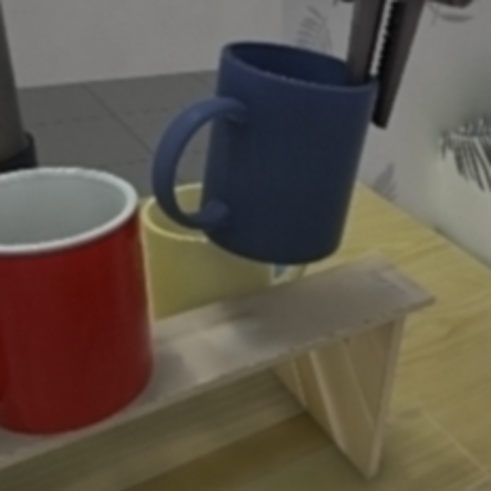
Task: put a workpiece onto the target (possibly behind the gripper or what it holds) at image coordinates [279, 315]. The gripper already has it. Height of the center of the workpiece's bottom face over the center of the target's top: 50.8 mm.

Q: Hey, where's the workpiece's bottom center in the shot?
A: (270, 231)

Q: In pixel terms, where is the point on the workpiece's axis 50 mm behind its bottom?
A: (286, 148)

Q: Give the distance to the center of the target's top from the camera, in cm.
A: 40.5 cm

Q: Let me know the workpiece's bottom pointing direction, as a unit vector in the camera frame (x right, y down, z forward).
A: [-0.23, 0.89, 0.40]

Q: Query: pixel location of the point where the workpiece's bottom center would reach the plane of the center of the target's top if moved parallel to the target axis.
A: (270, 307)

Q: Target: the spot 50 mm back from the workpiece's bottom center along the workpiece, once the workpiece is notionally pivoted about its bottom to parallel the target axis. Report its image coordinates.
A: (270, 148)

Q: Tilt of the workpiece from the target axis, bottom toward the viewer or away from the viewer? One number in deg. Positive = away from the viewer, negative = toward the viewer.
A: -2

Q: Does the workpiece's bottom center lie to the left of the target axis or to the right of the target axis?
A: left

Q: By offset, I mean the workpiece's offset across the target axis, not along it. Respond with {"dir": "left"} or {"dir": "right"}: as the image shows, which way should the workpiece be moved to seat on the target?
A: {"dir": "right"}

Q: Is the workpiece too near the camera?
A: No

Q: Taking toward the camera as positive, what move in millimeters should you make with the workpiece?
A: 9 mm

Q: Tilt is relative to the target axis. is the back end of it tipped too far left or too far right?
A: right

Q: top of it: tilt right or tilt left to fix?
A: left
